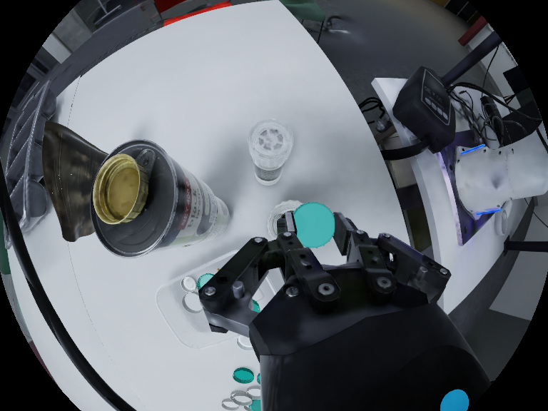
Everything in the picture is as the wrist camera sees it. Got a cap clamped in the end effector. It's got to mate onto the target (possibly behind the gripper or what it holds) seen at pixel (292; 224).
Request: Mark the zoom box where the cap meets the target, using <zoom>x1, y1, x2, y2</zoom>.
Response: <zoom>230, 140, 380, 290</zoom>
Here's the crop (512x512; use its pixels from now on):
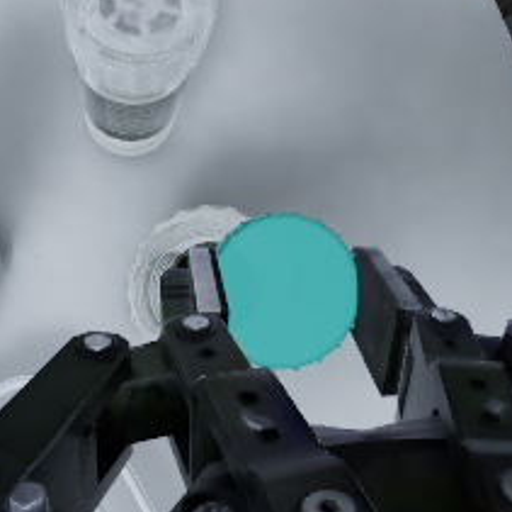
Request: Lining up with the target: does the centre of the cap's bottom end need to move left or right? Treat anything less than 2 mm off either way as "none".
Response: Left
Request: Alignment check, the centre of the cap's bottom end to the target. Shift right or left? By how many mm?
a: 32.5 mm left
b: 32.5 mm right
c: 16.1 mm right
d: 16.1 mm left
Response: d
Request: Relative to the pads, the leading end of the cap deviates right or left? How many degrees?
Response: 0°
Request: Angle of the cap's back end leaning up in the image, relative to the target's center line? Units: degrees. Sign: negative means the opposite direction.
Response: -1
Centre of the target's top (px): (213, 290)
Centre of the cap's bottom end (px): (279, 291)
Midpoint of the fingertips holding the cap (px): (280, 285)
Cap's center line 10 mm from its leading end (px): (286, 291)
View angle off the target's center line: 8°
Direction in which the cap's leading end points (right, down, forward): [0.02, 0.09, 1.00]
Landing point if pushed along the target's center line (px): (270, 291)
